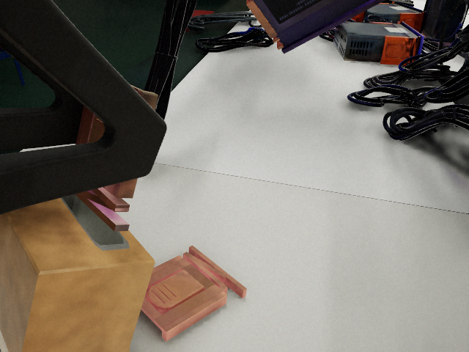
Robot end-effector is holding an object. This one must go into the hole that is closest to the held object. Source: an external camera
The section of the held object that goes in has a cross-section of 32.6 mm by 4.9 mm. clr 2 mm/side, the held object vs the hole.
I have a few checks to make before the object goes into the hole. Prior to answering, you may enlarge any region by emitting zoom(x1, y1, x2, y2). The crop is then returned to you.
zoom(0, 152, 200, 352)
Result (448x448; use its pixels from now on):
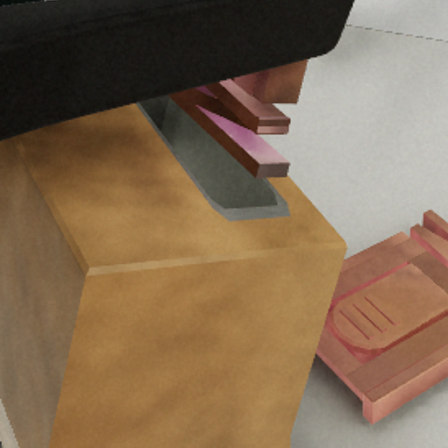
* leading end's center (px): [209, 121]
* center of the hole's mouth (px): [196, 137]
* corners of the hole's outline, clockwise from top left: [120, 77], [179, 78], [284, 204], [218, 209]
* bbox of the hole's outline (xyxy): [120, 77, 284, 209]
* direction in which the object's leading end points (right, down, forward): [-0.28, 0.93, 0.22]
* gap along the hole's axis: 8.0 mm
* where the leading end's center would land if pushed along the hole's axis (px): [196, 176]

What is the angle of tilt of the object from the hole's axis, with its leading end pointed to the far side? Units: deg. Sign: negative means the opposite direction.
-5

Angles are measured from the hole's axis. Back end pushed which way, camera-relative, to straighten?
Toward the camera.

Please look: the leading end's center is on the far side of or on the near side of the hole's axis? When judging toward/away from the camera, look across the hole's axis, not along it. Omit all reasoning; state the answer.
near side

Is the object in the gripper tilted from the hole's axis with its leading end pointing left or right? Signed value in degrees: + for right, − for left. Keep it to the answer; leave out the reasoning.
1
